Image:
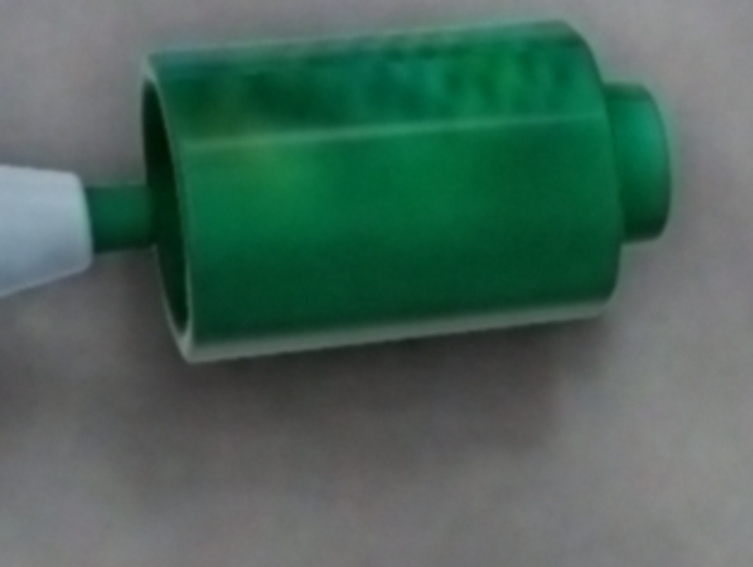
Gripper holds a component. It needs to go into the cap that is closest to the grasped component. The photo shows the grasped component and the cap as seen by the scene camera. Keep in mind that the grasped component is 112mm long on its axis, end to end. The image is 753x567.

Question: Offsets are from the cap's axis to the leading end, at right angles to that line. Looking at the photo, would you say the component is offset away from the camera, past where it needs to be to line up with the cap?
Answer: No
